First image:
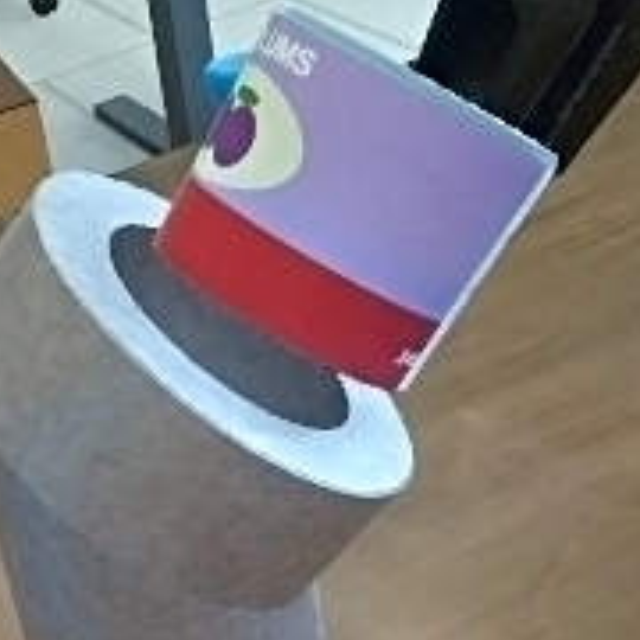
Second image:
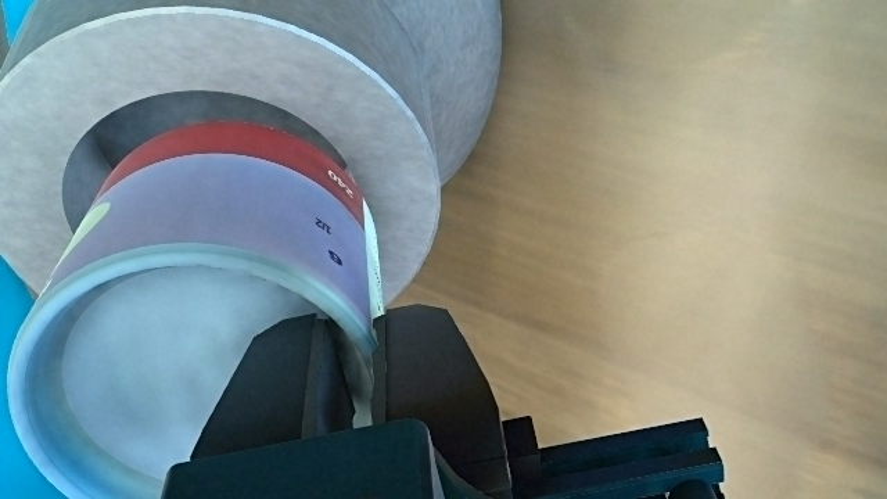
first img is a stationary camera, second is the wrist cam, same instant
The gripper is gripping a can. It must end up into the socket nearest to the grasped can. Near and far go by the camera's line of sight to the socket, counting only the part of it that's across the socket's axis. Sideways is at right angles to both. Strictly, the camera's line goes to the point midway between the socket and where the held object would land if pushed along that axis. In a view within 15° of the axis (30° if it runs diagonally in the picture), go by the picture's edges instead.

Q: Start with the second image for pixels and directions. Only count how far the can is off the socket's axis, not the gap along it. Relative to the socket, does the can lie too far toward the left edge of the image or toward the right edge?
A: It lies too far toward the right edge.
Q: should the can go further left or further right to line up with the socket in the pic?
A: further left
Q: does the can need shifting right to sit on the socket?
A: no
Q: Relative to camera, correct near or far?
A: Near
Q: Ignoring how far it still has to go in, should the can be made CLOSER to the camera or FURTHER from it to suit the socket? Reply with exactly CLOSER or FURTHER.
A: CLOSER
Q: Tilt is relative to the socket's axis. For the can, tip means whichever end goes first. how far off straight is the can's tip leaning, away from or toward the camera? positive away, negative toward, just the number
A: +12°
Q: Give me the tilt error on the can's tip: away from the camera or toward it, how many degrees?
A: Away from the camera, 12°
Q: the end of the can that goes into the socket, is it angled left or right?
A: right
